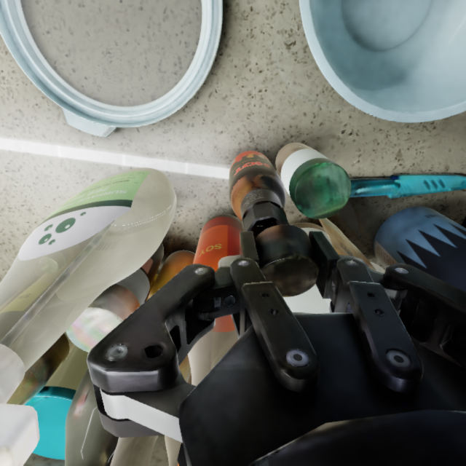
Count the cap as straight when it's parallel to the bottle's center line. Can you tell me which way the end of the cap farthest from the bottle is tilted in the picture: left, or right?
Left
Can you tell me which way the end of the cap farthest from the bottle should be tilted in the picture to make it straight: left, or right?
Right
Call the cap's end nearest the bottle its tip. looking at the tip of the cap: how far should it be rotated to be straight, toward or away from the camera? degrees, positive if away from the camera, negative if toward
+14.8°
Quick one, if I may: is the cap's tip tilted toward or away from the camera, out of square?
Toward
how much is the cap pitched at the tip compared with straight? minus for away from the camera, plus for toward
+14.8°
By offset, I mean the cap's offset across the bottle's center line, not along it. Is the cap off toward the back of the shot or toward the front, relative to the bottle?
Toward the back
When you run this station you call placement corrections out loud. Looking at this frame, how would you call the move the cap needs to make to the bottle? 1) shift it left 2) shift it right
1
